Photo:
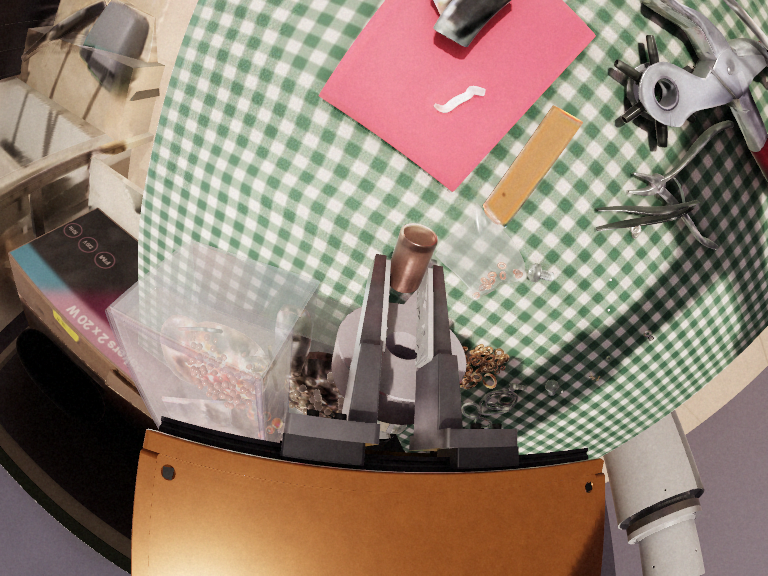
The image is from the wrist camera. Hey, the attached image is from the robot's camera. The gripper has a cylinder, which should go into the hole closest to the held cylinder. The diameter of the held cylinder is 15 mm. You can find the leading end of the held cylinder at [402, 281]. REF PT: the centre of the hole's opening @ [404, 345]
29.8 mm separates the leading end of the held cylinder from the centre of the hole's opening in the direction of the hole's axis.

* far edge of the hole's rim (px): [408, 333]
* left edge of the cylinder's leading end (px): [385, 275]
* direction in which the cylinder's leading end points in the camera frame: [-0.22, 0.69, 0.69]
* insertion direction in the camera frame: [-0.23, 0.79, 0.57]
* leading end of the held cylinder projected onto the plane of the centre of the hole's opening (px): [385, 331]

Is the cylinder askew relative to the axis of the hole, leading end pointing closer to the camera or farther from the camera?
farther

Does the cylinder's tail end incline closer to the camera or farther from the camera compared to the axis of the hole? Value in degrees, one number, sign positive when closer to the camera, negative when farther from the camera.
9

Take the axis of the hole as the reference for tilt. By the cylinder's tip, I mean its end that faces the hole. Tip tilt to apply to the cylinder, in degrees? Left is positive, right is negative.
-2°

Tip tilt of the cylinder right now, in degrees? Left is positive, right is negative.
+2°

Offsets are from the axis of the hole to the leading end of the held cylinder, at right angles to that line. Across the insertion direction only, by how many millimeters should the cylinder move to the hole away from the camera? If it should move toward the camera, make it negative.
-4.6 mm
